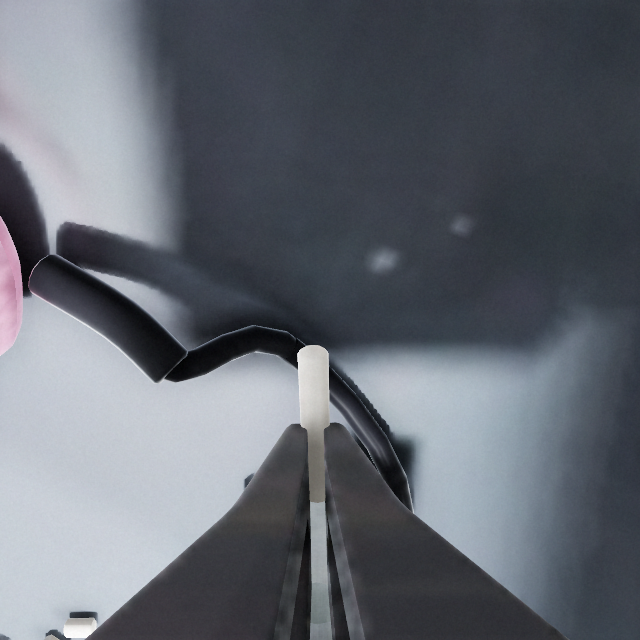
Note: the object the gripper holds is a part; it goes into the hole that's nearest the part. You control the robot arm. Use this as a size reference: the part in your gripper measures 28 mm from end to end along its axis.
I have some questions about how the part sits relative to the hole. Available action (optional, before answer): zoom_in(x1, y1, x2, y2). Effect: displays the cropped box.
zoom_in(200, 270, 570, 640)
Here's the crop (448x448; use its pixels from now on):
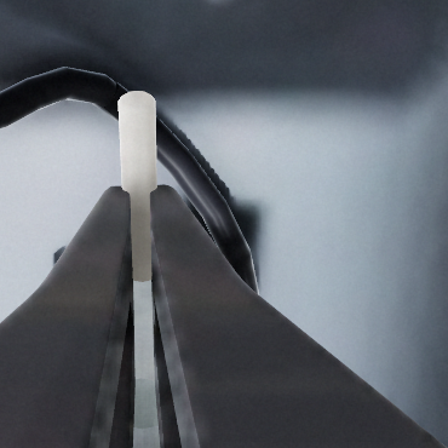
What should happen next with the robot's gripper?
Tilt the part's tail end 3° right, pivoting on its leading end. Then guide it straight in.
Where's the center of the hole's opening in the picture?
[141, 402]
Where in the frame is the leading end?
[142, 272]
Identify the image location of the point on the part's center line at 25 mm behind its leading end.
[137, 118]
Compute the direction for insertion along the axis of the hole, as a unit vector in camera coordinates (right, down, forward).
[-0.03, 0.89, 0.46]
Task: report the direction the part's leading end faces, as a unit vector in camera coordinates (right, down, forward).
[0.02, 0.88, 0.47]
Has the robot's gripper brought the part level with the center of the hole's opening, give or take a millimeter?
No
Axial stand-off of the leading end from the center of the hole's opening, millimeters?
26.2 mm
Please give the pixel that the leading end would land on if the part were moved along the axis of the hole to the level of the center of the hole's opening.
[137, 404]
